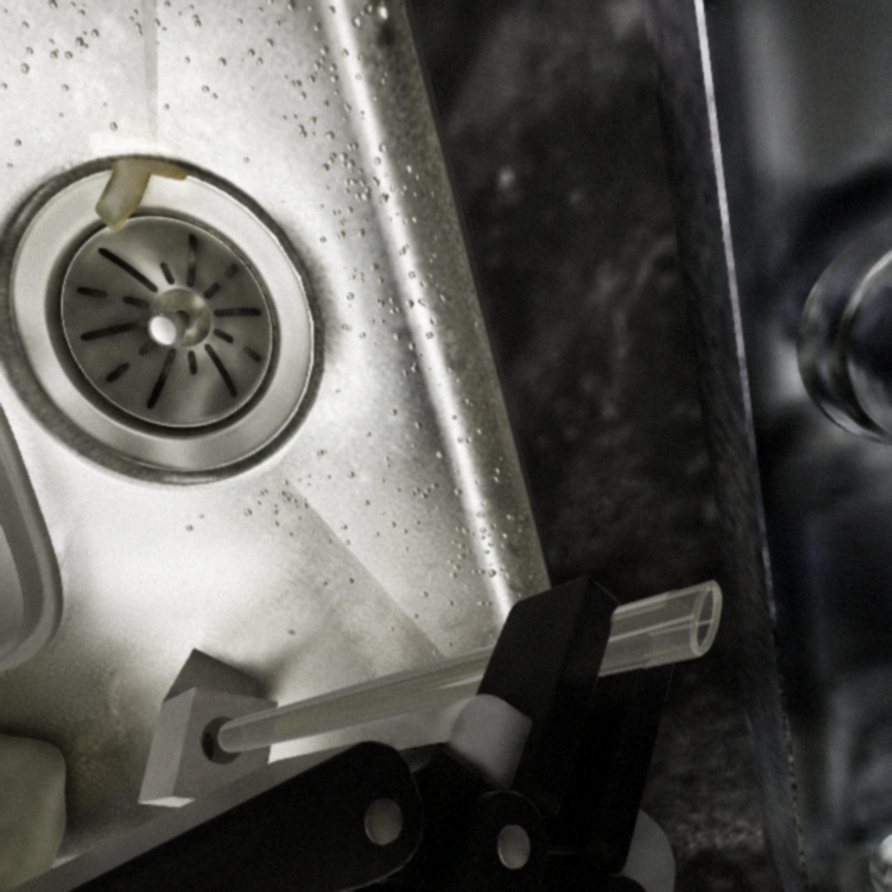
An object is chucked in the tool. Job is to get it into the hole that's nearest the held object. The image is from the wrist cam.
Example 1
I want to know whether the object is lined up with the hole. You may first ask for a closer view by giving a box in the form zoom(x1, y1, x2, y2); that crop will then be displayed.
zoom(170, 670, 310, 810)
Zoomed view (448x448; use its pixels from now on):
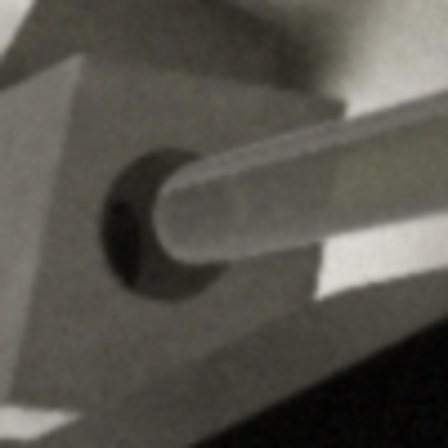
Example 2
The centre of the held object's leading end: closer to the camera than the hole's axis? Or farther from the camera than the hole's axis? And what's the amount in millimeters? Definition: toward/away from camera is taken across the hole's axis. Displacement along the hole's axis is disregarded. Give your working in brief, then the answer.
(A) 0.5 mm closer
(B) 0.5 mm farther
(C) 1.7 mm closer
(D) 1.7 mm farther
Leading end at [198, 213], hole at [170, 224]
Gap along the axis ≈ 4.0 mm
Pushed straight in, it lands at [185, 217]
Its miss has a component of 16.2 px farther from the camera
Scale that way ≈ 9.28 px/mm
Offset = 16.2 / 9.28 = 1.7 mm
Answer: D
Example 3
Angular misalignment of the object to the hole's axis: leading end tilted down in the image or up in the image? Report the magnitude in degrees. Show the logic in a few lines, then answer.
Leading end at [198, 213]
50 mm back along its center line: [387, 166]
If it were straight, that would be at [388, 154]
The difference has a component of 10.9 px down in the image
At about 11.29 px/mm, that's 10.9 / 11.29 = 1.0 mm
Its rear end leans asin(1.0 / 50) = 1° that way, so its leading end points up in the image
Answer: Up, 1°
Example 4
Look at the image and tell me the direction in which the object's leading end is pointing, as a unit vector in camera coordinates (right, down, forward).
[-0.56, 0.37, 0.74]
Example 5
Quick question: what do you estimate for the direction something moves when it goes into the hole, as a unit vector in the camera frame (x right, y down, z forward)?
[-0.56, 0.39, 0.73]
